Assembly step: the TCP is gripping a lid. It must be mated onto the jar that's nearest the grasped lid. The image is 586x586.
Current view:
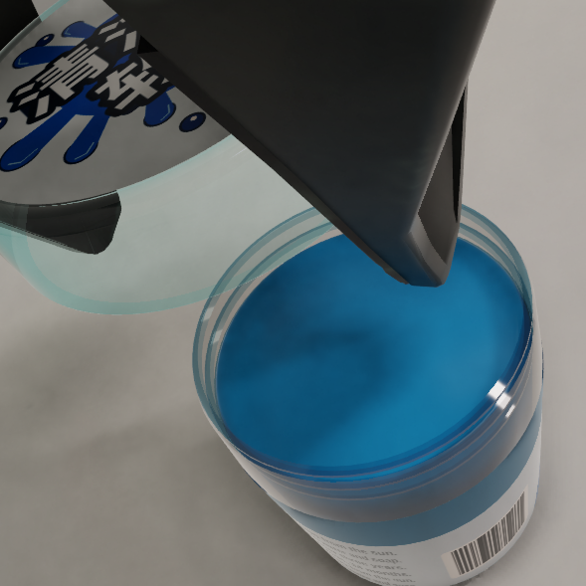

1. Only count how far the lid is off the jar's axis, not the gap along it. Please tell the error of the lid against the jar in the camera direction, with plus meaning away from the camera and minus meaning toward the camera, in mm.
+15 mm
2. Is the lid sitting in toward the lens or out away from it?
out
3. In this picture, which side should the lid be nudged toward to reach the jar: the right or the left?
It should be nudged toward the right.
